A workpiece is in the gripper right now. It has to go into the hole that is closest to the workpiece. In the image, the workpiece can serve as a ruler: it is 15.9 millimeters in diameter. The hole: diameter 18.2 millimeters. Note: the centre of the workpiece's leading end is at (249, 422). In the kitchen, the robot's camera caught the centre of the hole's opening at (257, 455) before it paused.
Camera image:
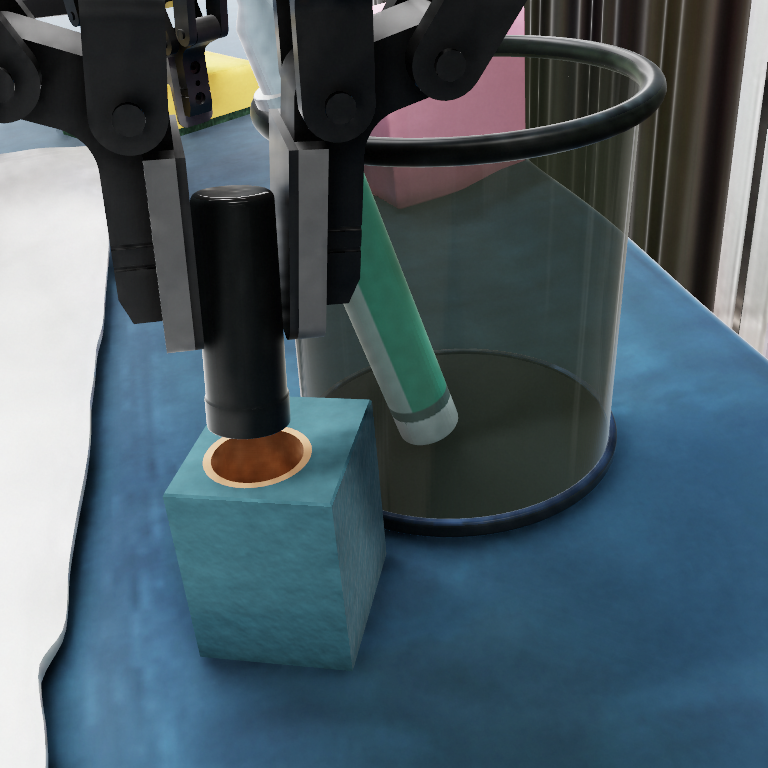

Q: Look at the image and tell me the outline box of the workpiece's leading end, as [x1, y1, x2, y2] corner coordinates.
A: [207, 407, 290, 440]
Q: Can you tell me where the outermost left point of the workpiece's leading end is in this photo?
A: (207, 426)
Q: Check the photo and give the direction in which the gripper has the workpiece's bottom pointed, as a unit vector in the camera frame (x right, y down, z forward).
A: [0.02, 0.93, 0.36]
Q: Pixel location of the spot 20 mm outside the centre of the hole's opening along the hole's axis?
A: (242, 366)
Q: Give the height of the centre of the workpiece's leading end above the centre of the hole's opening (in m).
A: 0.008
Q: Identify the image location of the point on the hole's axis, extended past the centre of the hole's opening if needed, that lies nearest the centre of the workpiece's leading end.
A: (251, 422)
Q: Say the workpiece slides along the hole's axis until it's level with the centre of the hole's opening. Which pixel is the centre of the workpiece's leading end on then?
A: (254, 455)
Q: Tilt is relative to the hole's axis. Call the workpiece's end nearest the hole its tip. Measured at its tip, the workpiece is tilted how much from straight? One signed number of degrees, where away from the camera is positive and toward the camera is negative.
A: -9°
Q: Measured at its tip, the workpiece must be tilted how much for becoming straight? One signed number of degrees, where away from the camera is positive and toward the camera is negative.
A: +9°
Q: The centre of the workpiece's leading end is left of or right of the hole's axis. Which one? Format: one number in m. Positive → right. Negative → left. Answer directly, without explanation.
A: -0.001
